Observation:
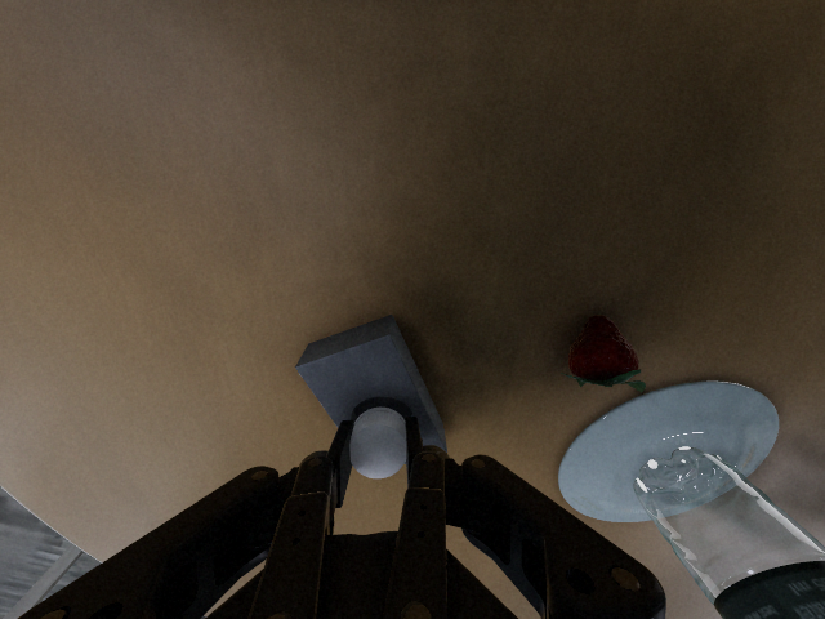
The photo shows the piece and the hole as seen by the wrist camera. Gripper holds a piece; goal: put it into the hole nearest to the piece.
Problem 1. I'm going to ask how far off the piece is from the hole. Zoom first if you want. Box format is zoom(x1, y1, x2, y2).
zoom(330, 350, 460, 480)
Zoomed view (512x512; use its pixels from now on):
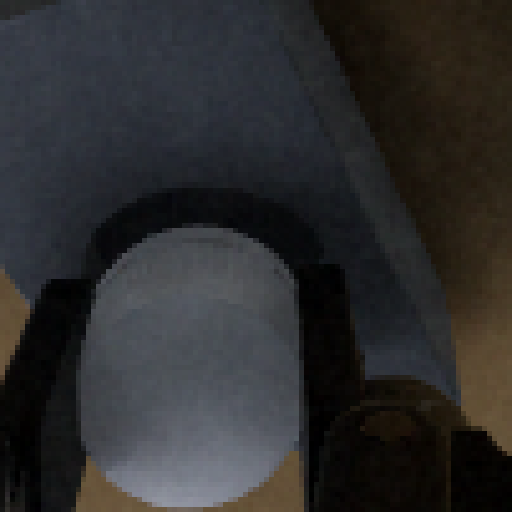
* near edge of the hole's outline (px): (215, 186)
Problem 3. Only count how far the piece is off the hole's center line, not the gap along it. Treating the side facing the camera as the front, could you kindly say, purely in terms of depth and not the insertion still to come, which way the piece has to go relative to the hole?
Toward the front
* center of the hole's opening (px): (206, 281)
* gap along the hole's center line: 5.7 mm
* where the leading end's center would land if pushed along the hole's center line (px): (201, 298)
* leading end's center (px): (198, 330)
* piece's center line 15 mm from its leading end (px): (190, 394)
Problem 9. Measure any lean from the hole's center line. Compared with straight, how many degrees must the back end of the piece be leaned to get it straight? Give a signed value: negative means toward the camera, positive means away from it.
+20°
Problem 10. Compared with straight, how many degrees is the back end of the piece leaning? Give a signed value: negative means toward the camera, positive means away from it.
-20°
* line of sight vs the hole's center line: 48 deg
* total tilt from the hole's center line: 20 deg
